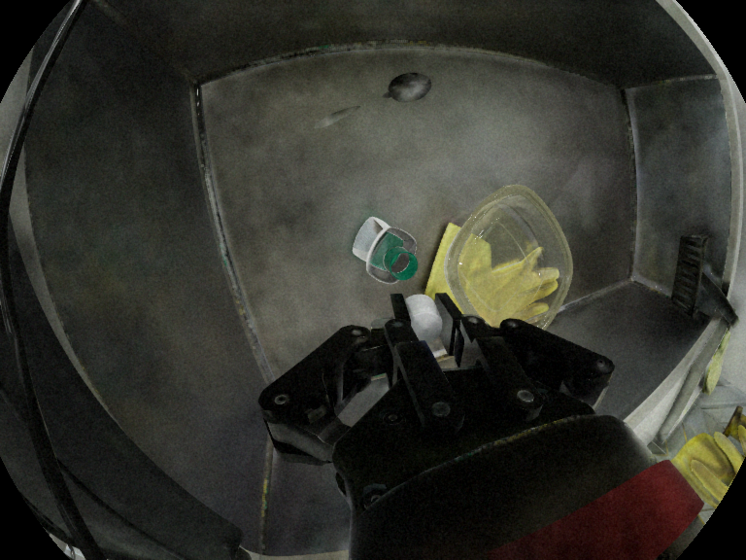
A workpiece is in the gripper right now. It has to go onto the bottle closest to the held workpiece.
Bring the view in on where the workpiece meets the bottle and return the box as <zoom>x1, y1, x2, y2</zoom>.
<zoom>340, 240, 470, 370</zoom>
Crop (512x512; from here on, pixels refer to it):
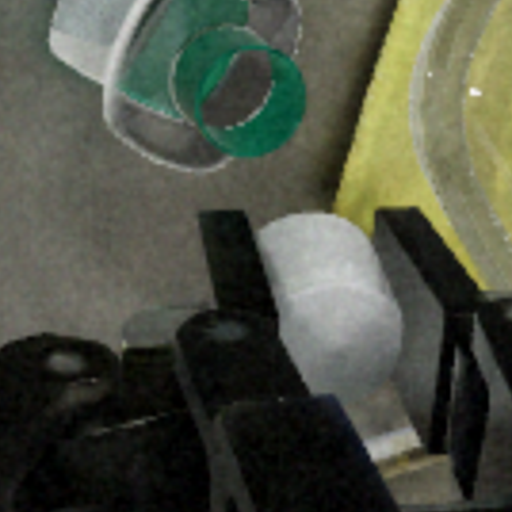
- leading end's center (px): (303, 276)
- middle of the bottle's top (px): (251, 102)
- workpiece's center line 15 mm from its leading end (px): (323, 335)
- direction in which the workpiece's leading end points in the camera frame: [-0.06, -0.47, 0.88]
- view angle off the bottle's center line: 22.6 deg
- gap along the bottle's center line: 32 mm
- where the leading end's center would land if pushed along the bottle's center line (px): (244, 207)
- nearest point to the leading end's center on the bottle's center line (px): (315, 154)

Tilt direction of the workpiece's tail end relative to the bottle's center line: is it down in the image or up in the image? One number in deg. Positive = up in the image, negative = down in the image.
-10.9

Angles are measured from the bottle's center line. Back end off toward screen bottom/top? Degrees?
Toward screen bottom, 10.9°

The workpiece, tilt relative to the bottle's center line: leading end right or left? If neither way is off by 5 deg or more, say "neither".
right

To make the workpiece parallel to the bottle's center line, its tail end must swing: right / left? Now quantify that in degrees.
right, 7.7 deg

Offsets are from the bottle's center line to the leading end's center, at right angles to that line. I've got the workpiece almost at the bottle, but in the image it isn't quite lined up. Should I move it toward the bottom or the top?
top

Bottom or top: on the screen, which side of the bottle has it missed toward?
bottom
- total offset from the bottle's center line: 19 mm
